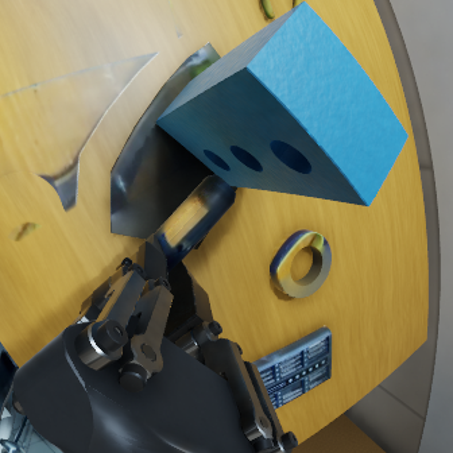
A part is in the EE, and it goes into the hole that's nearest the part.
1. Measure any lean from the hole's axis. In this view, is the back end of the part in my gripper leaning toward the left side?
Yes

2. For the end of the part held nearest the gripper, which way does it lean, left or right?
left

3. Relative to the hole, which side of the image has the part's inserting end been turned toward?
Right
